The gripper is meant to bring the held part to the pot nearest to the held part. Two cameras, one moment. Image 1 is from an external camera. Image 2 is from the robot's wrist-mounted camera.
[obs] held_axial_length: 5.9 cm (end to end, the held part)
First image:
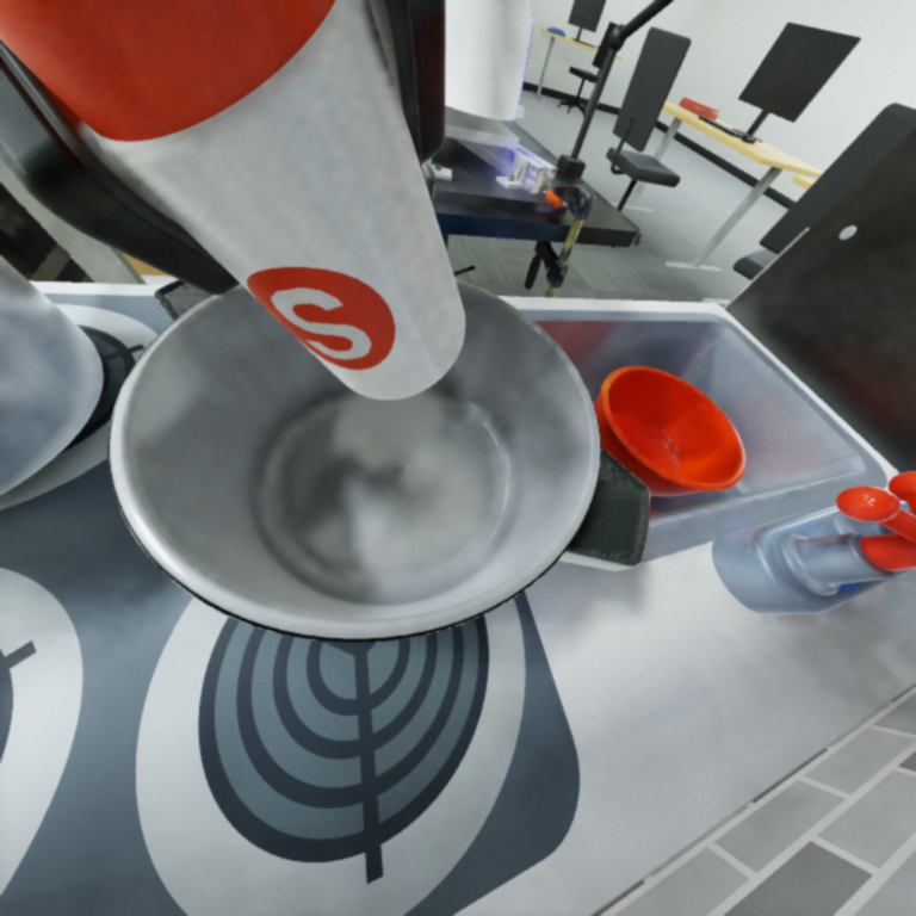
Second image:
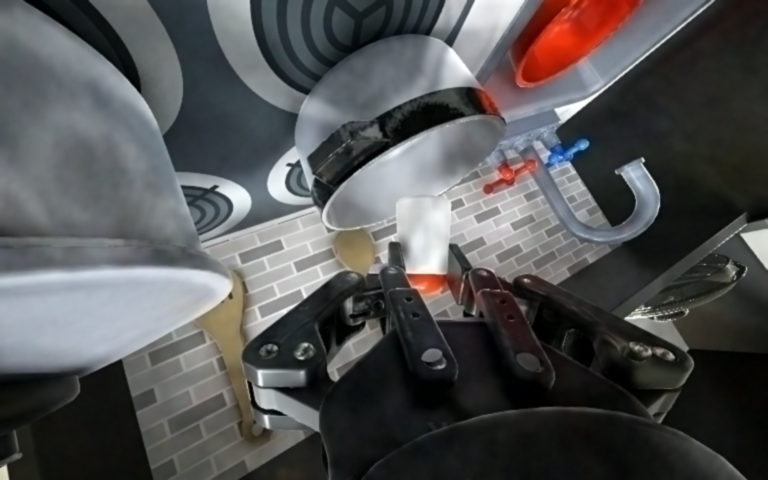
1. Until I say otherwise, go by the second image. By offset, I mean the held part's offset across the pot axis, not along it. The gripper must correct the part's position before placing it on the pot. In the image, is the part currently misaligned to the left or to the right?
To the right
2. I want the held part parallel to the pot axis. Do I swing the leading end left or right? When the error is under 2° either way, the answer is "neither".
Left
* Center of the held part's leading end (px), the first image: (398, 338)
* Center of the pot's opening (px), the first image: (397, 380)
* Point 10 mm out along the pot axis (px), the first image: (397, 351)
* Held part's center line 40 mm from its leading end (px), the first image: (257, 109)
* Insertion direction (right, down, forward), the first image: [-0.18, 0.49, 0.85]
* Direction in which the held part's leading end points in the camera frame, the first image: [0.18, 0.22, 0.96]
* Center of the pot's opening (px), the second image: (413, 185)
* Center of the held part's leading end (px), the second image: (423, 201)
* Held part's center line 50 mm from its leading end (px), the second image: (422, 281)
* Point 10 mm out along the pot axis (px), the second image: (419, 199)
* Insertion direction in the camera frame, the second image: [-0.42, -0.89, 0.17]
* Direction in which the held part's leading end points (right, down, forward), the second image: [0.03, -0.99, 0.11]
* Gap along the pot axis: 1.3 cm
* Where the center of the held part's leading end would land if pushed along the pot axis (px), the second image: (414, 184)
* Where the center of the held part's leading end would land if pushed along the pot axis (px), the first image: (398, 376)
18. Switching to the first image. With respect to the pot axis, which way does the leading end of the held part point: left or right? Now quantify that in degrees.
Right, 22°
